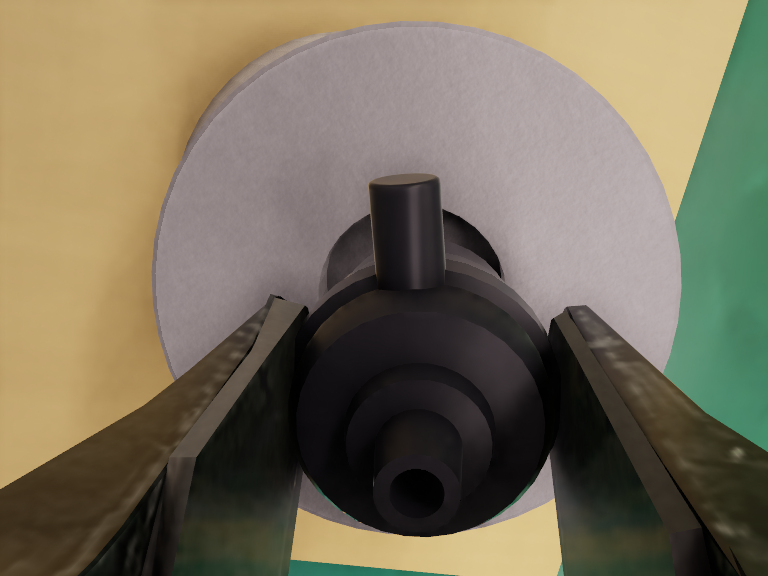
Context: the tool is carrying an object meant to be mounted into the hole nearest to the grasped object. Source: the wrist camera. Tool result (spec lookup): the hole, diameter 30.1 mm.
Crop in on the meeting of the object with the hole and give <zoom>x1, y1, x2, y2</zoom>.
<zoom>250, 156, 670, 576</zoom>
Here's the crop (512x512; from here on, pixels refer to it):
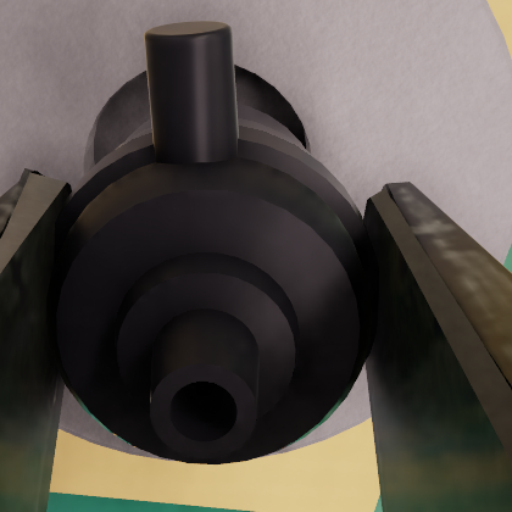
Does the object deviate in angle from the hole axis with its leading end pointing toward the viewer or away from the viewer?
Toward
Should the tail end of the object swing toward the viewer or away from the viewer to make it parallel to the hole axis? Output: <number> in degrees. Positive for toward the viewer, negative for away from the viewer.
4
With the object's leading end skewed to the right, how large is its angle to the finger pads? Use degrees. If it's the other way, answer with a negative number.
0
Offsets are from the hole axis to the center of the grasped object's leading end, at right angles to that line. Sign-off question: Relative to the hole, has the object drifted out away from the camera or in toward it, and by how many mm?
Out away from the camera, 4 mm
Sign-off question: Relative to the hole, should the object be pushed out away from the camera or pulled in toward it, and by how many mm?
In toward the camera, 4 mm
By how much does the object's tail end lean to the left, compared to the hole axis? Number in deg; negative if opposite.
0
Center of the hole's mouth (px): [197, 172]
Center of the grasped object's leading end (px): [212, 207]
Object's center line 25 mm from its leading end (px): [208, 286]
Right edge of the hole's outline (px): [312, 180]
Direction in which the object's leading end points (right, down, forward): [0.06, -0.30, 0.95]
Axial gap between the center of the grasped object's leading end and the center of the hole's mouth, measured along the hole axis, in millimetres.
Hard to tell from nearly end-on: probably 0 to 8 mm. A look from the side would settle it.
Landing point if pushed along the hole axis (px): [212, 200]
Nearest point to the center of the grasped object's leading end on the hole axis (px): [196, 179]
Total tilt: 4°
